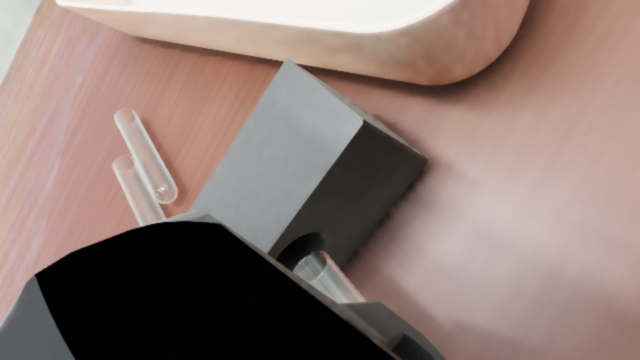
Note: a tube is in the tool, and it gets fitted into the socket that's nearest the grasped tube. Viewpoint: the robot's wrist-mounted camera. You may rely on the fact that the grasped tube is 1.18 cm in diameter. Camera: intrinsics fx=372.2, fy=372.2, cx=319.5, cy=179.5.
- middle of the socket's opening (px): (300, 255)
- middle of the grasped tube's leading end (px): (310, 267)
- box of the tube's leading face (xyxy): [291, 250, 328, 283]
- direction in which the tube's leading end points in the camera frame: [-0.53, -0.51, 0.67]
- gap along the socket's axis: 2 mm
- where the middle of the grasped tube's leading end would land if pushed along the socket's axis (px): (306, 262)
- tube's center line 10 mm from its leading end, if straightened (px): (331, 295)
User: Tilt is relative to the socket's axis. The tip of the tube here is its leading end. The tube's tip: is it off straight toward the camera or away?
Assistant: Away, by 9°.
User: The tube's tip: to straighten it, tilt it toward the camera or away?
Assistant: Toward, by 9°.
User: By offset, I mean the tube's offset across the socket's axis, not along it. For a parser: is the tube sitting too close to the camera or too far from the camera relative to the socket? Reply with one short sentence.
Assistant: It is too far from the camera.
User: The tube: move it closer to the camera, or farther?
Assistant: Closer
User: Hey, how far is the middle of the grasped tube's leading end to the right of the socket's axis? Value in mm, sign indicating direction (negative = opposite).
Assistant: 0
